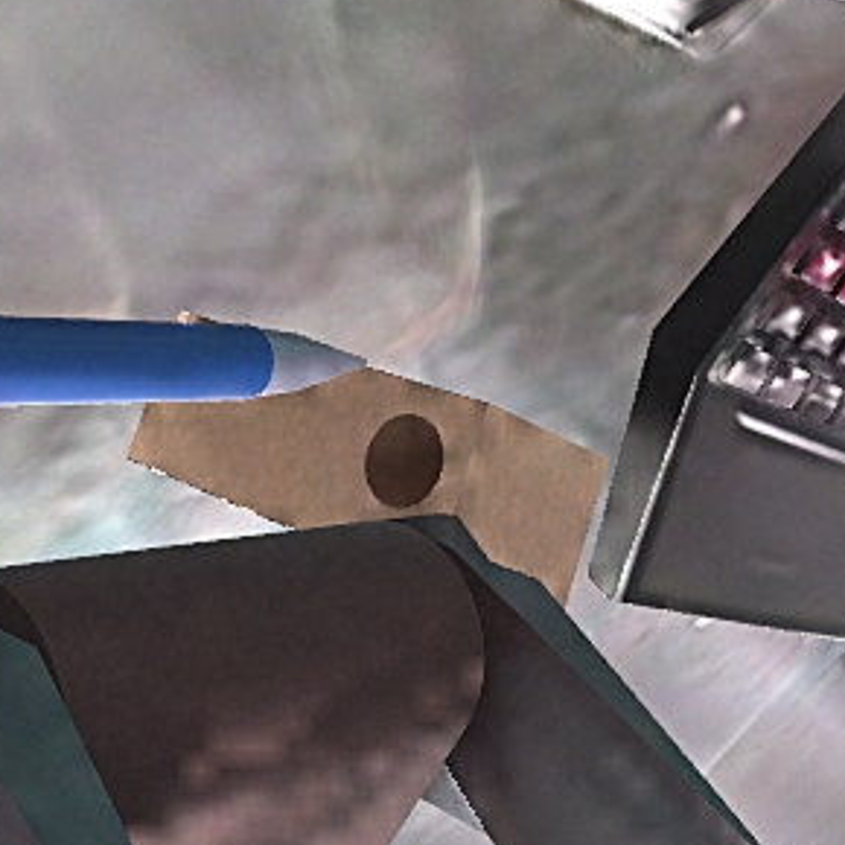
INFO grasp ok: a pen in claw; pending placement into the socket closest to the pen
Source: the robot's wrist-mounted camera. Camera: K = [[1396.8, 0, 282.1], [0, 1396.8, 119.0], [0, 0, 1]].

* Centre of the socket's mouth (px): (403, 460)
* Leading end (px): (364, 362)
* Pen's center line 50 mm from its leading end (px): (53, 360)
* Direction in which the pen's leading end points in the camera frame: [0.65, 0.13, 0.75]
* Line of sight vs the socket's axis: 36°

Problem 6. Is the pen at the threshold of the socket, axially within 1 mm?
No
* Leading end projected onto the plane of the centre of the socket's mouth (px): (452, 403)
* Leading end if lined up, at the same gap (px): (311, 424)

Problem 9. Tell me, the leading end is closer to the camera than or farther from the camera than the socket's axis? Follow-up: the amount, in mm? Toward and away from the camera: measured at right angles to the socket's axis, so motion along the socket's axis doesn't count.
Closer, 4.1 mm

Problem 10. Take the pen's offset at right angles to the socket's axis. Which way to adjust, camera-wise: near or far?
Far.

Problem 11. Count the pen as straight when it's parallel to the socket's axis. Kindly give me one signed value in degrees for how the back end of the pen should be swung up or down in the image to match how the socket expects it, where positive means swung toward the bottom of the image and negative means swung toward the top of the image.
-15°

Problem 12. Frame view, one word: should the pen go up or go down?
down

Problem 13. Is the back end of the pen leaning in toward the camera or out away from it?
toward
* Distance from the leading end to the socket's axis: 10.5 mm
